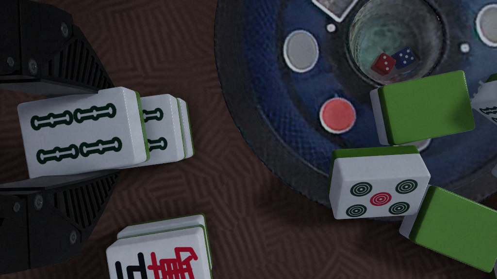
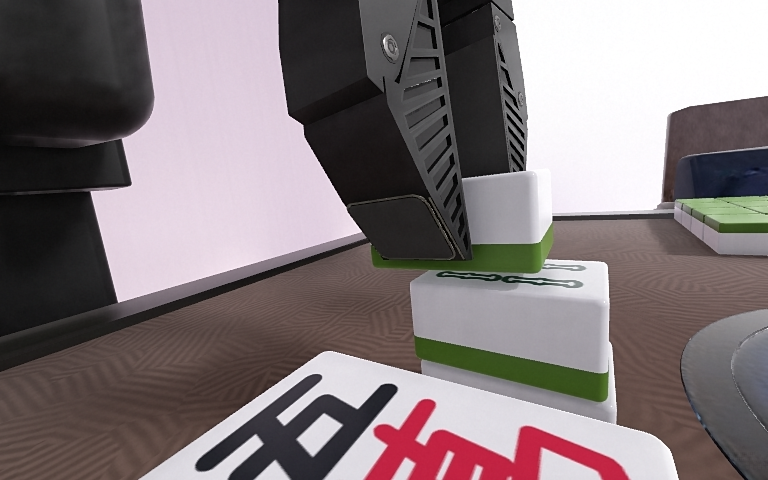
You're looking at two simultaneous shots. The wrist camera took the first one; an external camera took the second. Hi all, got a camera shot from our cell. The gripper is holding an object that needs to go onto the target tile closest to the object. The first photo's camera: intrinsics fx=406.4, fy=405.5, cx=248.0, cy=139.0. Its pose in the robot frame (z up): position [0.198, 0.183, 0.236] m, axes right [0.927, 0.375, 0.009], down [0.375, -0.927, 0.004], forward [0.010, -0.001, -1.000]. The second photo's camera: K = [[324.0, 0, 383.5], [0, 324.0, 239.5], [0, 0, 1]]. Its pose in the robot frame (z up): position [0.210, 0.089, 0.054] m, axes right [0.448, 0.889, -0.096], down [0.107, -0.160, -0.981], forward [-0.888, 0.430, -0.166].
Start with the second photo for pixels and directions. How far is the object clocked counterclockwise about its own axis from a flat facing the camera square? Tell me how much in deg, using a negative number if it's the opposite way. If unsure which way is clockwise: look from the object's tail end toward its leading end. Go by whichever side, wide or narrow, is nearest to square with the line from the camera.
-19

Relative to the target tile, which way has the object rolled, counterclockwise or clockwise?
Counterclockwise

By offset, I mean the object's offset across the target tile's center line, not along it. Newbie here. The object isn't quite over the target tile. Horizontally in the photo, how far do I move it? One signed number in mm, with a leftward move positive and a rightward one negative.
-13.0 mm

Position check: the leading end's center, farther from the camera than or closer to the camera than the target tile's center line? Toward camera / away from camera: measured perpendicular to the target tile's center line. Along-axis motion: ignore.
Farther

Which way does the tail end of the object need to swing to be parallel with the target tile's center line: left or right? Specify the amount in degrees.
1 deg right

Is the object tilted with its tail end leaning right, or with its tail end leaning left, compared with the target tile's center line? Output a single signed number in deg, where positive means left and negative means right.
+1
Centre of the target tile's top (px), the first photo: [127, 133]
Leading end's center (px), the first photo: [97, 133]
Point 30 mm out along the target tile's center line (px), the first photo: [108, 132]
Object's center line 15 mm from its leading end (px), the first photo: [85, 133]
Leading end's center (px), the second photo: [463, 256]
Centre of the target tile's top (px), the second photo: [507, 271]
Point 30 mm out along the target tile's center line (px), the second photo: [504, 168]
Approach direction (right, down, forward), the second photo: [0.10, 0.98, 0.17]
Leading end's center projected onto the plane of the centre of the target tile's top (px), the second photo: [464, 266]
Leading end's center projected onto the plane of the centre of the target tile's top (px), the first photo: [100, 133]
